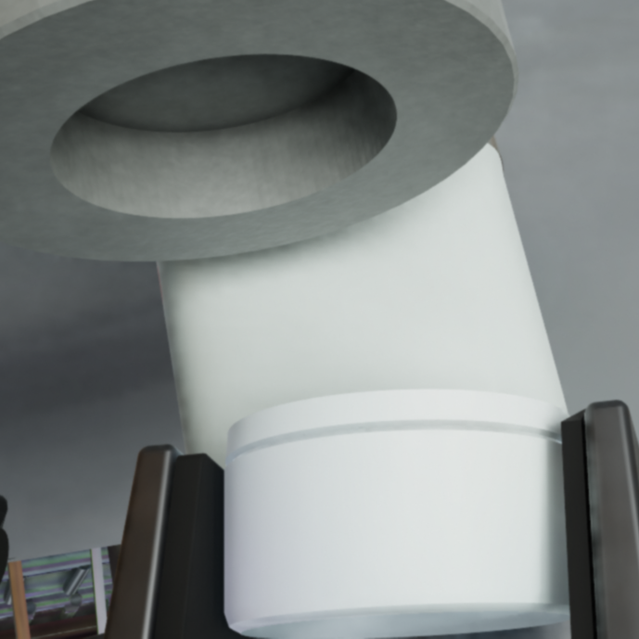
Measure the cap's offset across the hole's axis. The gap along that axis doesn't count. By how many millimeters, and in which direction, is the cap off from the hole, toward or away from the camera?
3.2 mm away from the camera

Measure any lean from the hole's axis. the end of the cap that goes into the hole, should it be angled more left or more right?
left

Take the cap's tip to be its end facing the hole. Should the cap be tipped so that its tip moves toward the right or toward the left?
Its tip should move toward the left.

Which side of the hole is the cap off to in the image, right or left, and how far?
Right, 12.4 mm
